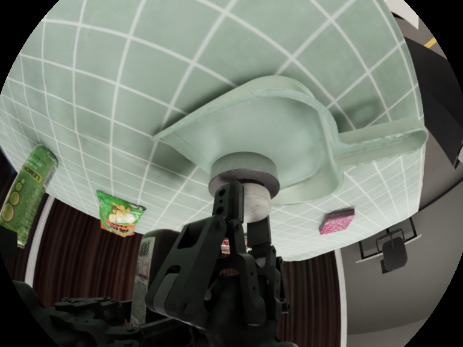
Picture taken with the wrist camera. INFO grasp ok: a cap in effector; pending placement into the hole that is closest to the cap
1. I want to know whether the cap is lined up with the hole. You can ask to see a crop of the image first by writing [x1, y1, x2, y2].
[190, 140, 300, 250]
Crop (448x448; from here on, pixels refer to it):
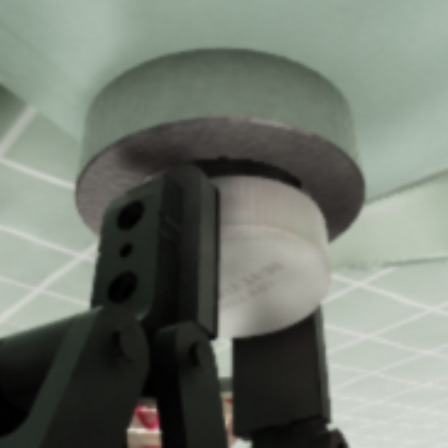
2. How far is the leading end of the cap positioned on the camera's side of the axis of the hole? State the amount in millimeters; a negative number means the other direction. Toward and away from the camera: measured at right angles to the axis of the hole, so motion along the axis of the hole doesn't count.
0.3
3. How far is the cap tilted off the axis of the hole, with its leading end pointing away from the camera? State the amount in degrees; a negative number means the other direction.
9
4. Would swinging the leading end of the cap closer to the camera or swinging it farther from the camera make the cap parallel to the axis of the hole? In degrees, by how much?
Closer, 9 degrees
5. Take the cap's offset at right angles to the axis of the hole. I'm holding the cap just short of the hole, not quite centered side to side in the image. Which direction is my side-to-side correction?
Leftward.
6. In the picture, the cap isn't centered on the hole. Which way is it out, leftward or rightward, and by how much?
Rightward, 3.5 mm
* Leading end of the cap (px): [235, 235]
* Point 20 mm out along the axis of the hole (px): [221, 286]
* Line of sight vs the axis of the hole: 59 degrees
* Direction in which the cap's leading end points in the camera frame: [0.04, -0.69, 0.72]
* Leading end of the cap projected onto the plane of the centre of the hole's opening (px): [235, 209]
